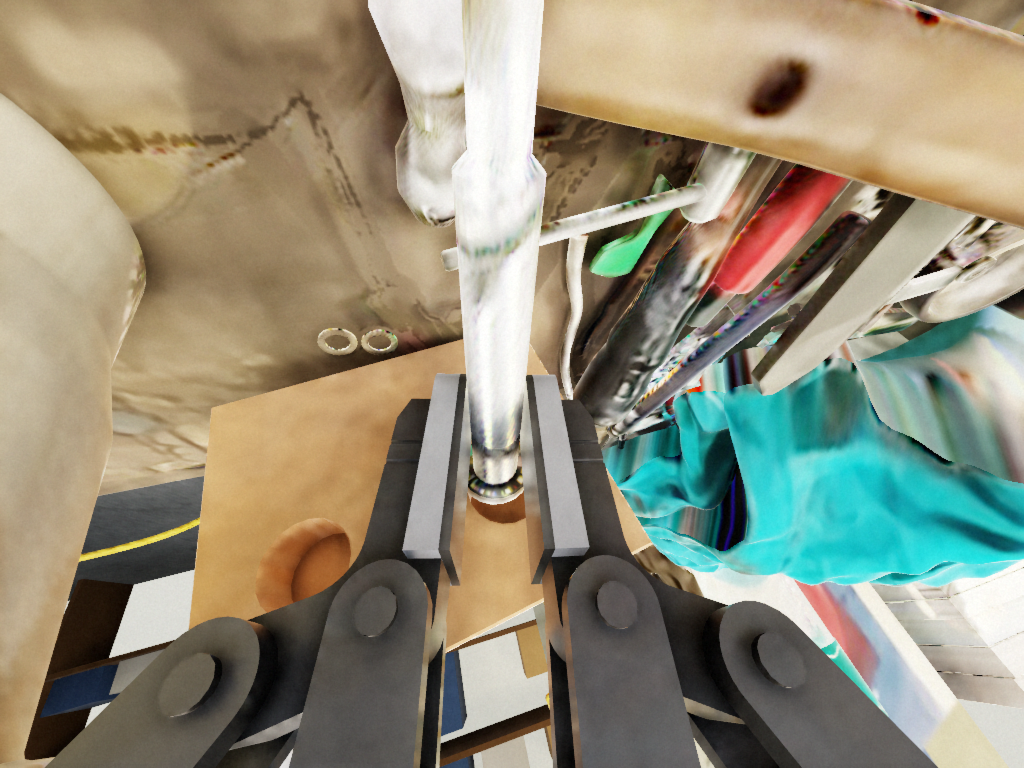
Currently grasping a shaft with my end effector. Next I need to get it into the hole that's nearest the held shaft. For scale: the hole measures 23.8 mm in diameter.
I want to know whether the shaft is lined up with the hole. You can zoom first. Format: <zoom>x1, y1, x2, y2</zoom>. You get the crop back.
<zoom>370, 240, 730, 600</zoom>
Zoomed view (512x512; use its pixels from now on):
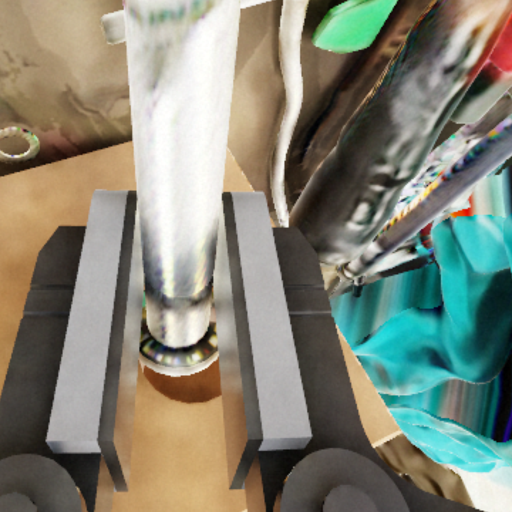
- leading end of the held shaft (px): [177, 331]

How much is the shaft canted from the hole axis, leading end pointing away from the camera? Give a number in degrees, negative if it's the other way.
-8

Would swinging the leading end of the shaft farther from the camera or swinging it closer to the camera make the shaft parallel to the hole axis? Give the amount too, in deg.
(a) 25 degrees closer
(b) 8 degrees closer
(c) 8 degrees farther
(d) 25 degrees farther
c
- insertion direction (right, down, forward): [-0.04, 0.59, 0.81]

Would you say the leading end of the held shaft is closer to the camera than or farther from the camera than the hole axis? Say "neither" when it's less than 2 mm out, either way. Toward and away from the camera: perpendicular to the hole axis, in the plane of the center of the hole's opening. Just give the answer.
neither
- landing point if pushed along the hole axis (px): [178, 348]
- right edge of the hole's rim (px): [246, 347]
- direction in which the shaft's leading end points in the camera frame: [-0.04, 0.70, 0.71]
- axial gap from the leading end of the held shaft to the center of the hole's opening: 10.0 mm
